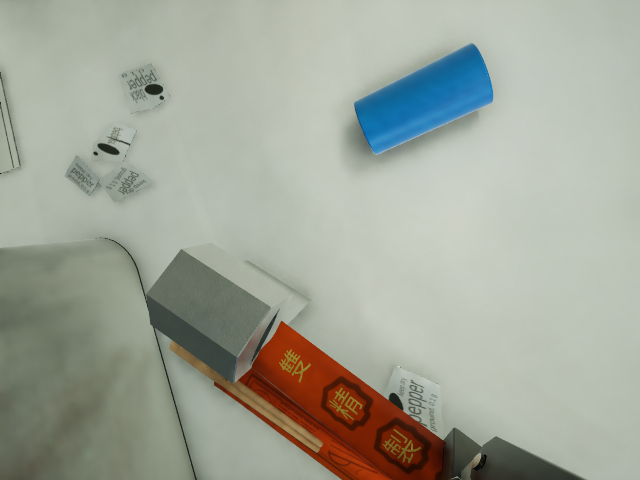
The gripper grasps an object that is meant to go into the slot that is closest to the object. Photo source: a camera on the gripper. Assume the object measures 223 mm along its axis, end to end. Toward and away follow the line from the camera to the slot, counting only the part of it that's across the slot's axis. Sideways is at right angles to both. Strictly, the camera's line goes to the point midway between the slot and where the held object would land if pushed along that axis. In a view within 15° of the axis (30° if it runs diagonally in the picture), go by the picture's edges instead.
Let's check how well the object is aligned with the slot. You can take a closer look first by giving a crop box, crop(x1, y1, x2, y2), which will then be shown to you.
crop(200, 160, 520, 480)
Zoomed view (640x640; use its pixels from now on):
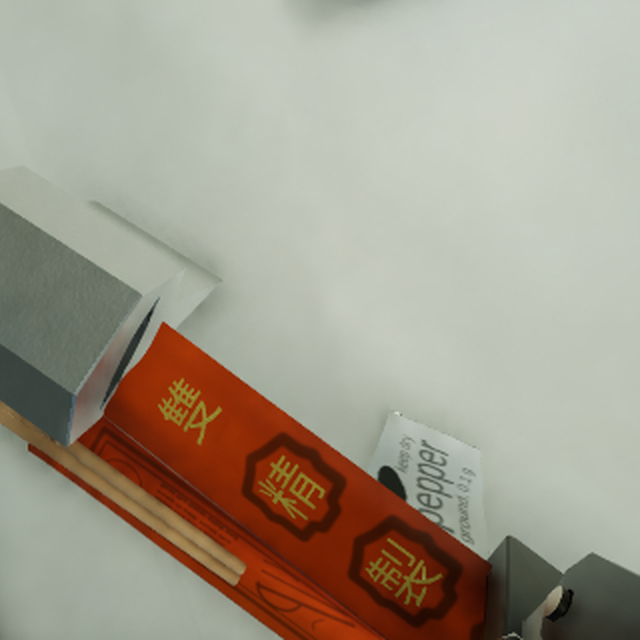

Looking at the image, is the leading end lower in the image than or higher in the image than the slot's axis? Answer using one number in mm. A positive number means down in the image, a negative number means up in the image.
2

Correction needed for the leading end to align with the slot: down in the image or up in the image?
up

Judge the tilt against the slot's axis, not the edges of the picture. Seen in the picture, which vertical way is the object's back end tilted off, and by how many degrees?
Down, 3°

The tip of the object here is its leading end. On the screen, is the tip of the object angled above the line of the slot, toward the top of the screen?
Yes

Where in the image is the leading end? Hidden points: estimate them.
(129, 367)

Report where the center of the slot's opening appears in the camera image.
(128, 354)

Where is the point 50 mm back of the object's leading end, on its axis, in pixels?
(319, 514)

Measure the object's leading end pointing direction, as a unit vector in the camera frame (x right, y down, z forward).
[-0.81, -0.54, 0.23]

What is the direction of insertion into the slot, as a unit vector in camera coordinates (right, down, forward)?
[-0.84, -0.49, 0.22]

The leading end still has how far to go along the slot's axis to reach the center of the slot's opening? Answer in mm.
3 mm

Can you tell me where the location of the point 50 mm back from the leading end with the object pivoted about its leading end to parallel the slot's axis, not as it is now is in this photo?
(327, 500)

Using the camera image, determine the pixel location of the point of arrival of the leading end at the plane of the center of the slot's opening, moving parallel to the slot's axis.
(119, 360)

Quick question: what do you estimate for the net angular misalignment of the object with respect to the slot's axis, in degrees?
4 degrees
